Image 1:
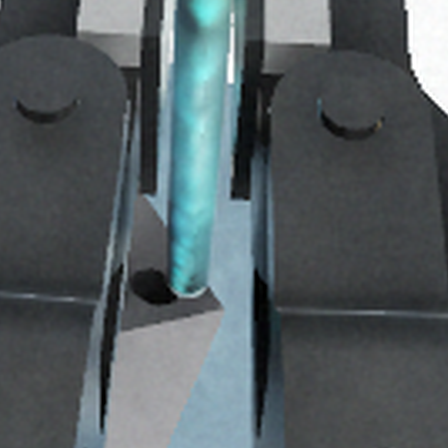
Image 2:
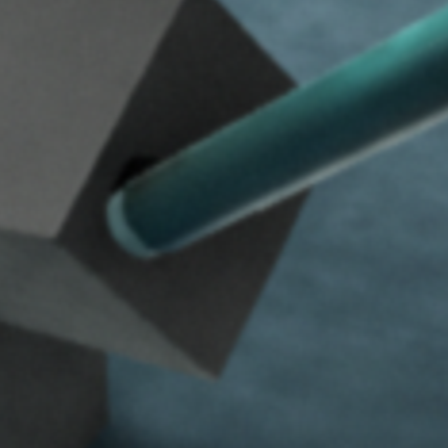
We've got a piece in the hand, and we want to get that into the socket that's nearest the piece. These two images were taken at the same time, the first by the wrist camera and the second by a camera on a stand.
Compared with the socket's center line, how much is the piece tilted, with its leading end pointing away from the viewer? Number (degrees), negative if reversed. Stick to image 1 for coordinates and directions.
+27
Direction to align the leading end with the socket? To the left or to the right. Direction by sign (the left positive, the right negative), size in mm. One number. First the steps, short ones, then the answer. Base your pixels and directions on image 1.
Leading end at x=187, y=280, socket at x=154, y=287
Gap along the axis ≈ 2.3 mm
Pushed straight in, it lands at x=183, y=290
Its miss has a component of 27.8 px to the right
Scale that way ≈ 6.4 px/mm
Offset = 27.8 / 6.4 = 4.3 mm
Final answer: +4.3
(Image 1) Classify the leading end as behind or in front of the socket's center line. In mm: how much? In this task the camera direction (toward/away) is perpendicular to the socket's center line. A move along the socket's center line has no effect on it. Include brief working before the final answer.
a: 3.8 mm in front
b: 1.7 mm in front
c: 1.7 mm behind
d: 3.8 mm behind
Image 1: leading end at x=187, y=280, socket at x=154, y=287
Image 2: leading end at x=129, y=227, socket at x=142, y=195
Let g be the gap along the axis, d the offset away from image 1's camera, and s the offset to the right in image 1
s ≈ 4.3 mm
In image 1 it looks 2.9 mm out along the axis: 0.75 g + 0.66 d - 0.01 s = 2.9
In image 2 it looks 3.0 mm across the axis (down is positive): 0.95 d + 0.32 s = 3.0
Solving: g = 2.4 mm, d = 1.7 mm
Final answer: c
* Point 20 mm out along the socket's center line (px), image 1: x=191, y=192
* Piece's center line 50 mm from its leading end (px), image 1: x=196, y=130
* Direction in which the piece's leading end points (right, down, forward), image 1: [-0.05, 0.54, 0.84]
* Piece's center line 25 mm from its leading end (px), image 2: x=344, y=115
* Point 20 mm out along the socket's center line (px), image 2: x=319, y=223
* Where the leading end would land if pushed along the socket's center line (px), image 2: x=111, y=223
